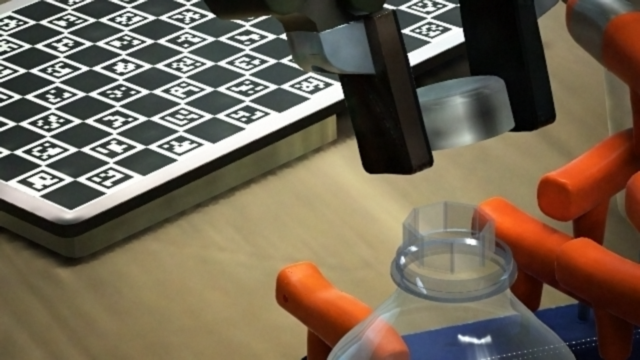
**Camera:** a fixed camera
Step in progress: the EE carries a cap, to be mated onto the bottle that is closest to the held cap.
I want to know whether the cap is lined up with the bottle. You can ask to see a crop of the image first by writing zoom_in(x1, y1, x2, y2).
zoom_in(320, 10, 610, 300)
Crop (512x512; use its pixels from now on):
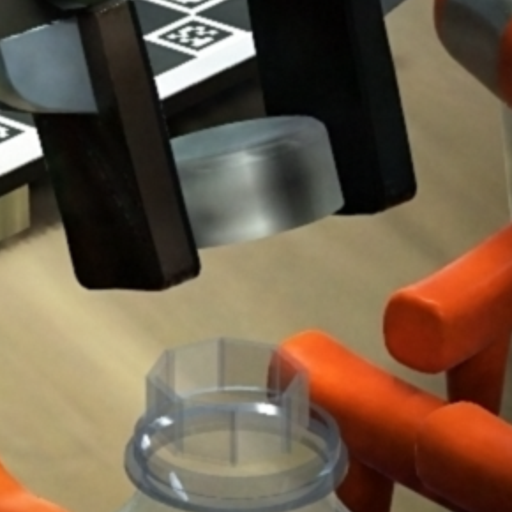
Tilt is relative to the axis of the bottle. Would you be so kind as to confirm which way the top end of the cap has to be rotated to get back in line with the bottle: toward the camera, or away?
Toward
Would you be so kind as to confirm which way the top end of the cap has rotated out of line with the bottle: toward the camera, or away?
Away
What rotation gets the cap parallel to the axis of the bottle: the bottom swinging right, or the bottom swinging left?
Left
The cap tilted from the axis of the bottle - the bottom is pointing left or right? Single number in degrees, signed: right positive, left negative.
12.6
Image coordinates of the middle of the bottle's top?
[228, 373]
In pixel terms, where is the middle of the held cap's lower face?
[245, 223]
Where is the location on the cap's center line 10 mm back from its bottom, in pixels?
[228, 149]
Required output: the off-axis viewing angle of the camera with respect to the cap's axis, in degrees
80.2°
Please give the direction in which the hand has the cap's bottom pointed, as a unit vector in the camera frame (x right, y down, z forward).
[0.22, 0.96, 0.17]
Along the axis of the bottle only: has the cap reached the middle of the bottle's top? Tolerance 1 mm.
No
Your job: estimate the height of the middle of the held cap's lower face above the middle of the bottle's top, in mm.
22.9 mm
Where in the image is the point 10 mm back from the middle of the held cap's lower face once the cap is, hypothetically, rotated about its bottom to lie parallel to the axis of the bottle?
[245, 153]
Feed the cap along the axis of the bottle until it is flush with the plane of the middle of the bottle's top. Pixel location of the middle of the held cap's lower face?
[244, 379]
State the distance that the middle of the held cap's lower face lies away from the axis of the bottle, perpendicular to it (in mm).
2.6 mm
